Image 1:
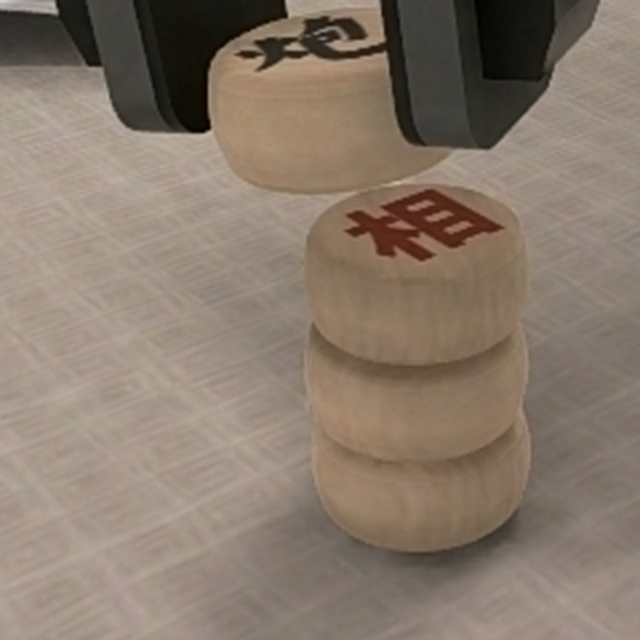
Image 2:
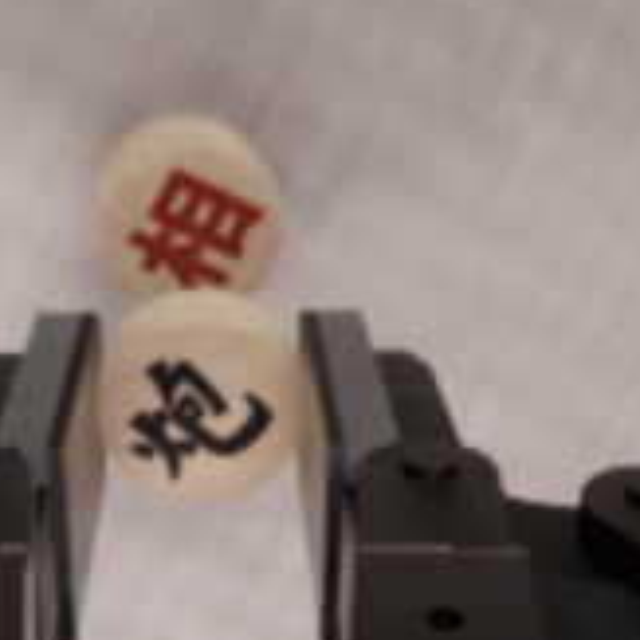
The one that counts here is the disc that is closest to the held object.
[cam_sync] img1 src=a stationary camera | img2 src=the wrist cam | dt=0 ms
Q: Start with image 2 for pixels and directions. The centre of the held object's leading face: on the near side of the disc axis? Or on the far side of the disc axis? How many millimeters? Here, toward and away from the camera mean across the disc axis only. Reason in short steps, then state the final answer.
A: Image 2: leading end at (201, 377), disc at (192, 235)
Image 1: leading end at (349, 148), disc at (415, 225)
Let g be the gap along the axis, d the offset away from image 2's camera, and s the offset to the right in image 2
s ≈ -3.4 mm
In image 2 it looks 16.4 mm out along the axis: 0.3 g + 0.95 d + 0.03 s = 16.4
In image 1 it looks 7.6 mm out along the axis: 0.89 g - 0.44 d - 0.09 s = 7.6
Solving: g = 14.5 mm, d = 12.8 mm
Answer: 12.8 mm to the far side
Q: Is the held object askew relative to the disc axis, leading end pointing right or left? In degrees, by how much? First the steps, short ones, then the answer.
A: Leading end at (201, 377)
10 mm back along its center line: (201, 413)
If it were straight, that would be at (210, 412)
The difference has a component of 8.9 px left
At about 8.95 px/mm, that's 8.9 / 8.95 = 1.0 mm
Its rear end leans asin(1.0 / 10) = 6° that way, so its leading end points right
Answer: 6° right
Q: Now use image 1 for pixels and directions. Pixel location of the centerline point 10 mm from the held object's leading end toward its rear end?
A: (333, 49)
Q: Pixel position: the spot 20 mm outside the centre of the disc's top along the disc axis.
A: (408, 48)
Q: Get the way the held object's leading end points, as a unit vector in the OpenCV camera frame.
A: [0.11, 0.92, 0.39]
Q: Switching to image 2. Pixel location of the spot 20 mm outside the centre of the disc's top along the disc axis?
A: (207, 287)
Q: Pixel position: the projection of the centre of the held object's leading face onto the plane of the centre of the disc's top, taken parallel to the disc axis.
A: (191, 334)
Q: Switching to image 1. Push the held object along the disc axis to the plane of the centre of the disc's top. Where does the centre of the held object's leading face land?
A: (357, 281)
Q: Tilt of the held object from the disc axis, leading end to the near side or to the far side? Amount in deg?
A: 2° to the near side
